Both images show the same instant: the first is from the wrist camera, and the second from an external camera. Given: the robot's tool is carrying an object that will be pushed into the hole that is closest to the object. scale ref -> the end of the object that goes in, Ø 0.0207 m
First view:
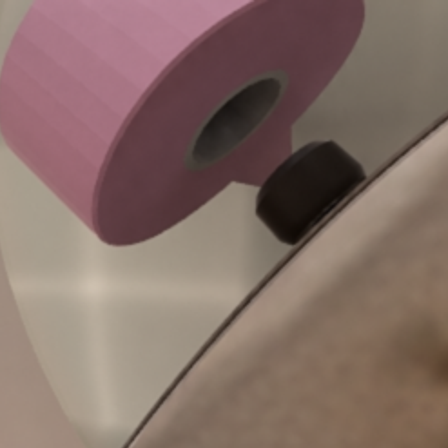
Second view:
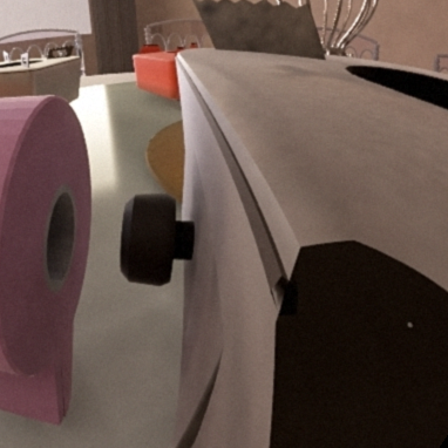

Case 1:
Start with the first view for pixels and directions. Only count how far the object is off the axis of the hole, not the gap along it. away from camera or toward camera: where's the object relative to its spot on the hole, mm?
toward camera, 2.0 mm

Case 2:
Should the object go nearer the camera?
No
